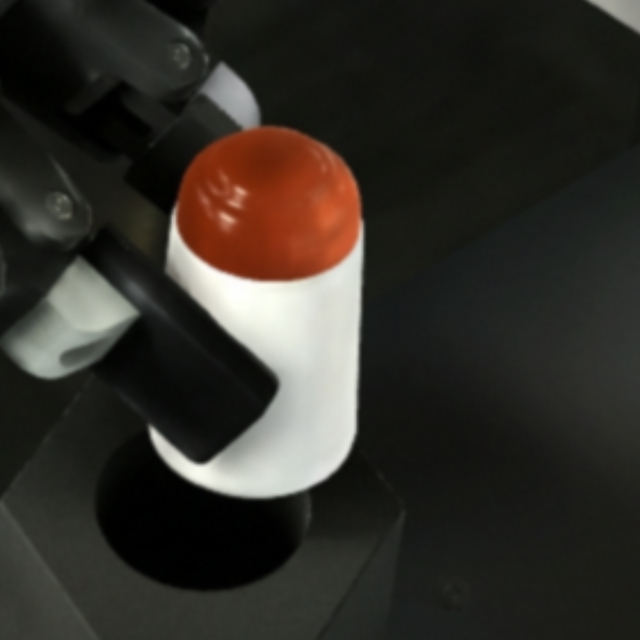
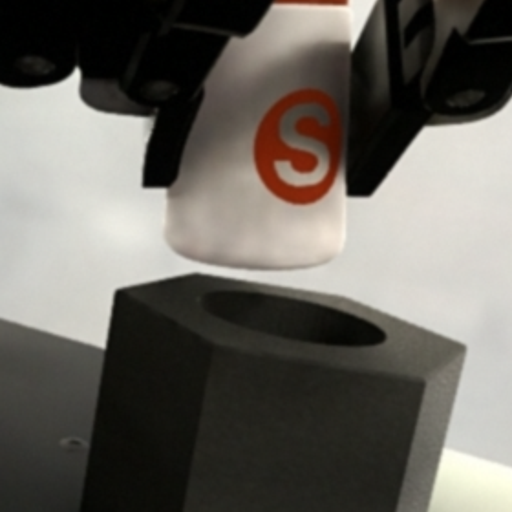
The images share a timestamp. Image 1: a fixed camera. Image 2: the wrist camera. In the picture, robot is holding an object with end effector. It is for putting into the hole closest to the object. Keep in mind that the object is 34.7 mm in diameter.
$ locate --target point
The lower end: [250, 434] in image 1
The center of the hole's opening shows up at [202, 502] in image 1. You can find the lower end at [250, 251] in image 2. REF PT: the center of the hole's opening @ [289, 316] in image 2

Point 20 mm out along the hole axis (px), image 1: [209, 429]
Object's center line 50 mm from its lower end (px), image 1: [269, 202]
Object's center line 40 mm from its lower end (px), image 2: [264, 41]
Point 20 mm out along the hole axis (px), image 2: [310, 215]
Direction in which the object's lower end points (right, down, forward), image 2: [-0.01, 0.97, 0.25]
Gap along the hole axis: 10.7 mm
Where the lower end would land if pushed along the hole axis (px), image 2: [240, 304]
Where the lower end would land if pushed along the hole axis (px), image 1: [246, 473]
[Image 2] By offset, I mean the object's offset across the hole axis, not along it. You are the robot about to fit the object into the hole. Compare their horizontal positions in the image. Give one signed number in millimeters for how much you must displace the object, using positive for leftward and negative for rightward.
-9.6 mm
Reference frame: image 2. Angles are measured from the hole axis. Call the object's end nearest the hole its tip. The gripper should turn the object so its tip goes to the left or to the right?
So the tip goes to the left.
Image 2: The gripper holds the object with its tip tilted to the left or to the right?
The tip is tilted to the right.
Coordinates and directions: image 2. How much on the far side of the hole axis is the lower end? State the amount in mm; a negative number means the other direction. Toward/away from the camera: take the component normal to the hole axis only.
+1.8
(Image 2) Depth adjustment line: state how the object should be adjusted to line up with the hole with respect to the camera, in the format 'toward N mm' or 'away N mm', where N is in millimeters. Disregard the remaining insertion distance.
toward 1.8 mm
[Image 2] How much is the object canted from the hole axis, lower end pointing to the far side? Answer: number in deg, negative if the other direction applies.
+5
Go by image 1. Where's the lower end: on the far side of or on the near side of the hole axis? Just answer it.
Far side
